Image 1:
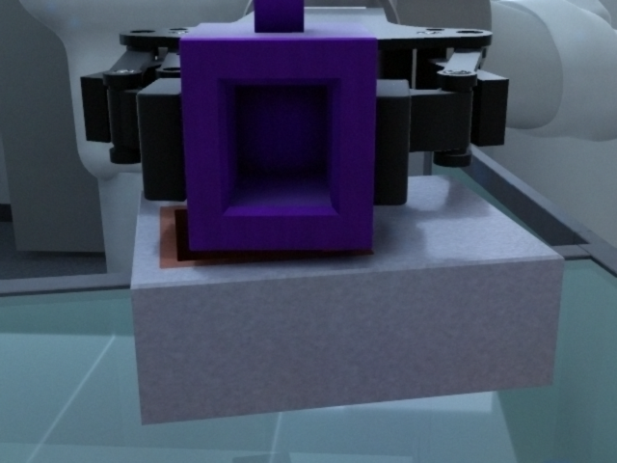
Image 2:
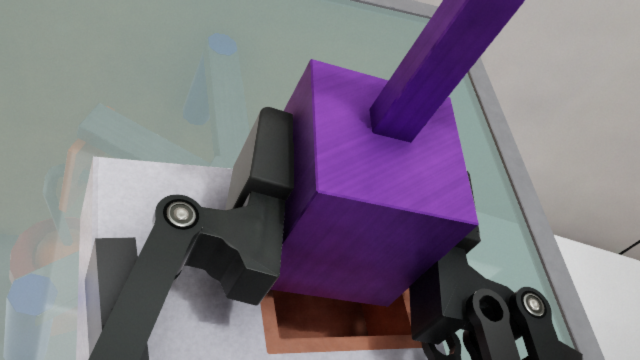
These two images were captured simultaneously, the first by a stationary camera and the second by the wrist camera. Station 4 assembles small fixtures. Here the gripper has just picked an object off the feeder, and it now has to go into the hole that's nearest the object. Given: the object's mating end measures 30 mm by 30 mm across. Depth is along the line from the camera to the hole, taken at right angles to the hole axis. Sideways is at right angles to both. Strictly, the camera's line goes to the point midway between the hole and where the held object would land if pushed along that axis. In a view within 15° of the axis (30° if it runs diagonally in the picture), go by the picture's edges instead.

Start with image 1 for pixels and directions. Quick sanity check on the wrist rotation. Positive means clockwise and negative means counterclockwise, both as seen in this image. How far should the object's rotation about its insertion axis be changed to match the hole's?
-9°
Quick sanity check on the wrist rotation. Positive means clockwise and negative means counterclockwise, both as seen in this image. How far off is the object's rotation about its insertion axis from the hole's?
9°
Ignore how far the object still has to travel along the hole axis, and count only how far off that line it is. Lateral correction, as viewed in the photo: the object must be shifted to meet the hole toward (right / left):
Left
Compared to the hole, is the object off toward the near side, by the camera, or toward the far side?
Toward the near side, 6.1 mm.
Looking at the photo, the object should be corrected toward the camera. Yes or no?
No
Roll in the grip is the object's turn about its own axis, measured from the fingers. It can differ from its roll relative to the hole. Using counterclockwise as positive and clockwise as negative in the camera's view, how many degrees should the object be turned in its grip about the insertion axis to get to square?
-5°
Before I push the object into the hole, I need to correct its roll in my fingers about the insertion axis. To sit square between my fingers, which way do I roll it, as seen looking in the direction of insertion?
Clockwise
